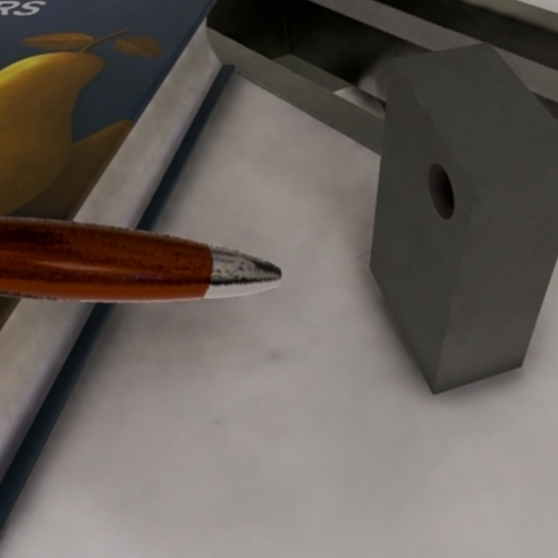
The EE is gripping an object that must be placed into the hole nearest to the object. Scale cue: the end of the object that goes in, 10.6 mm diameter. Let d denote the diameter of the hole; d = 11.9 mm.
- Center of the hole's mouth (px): (441, 191)
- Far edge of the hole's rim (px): (430, 194)
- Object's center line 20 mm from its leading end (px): (176, 268)
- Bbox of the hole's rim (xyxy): [428, 162, 454, 220]
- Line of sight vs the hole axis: 67 deg
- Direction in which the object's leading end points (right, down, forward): [0.86, 0.15, 0.49]
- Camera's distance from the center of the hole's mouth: 16.5 cm
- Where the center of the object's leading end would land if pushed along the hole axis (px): (442, 234)

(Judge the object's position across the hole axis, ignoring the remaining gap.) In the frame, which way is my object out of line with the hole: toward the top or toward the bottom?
bottom

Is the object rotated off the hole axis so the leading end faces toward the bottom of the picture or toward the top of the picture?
Down

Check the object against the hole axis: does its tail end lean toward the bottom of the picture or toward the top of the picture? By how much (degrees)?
17 deg up

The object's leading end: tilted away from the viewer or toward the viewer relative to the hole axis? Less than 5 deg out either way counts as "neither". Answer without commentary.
Away

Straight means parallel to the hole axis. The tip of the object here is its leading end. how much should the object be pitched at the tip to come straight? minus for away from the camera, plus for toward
+14°

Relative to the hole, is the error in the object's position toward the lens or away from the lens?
Away from the lens

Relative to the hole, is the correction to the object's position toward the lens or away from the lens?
Toward the lens
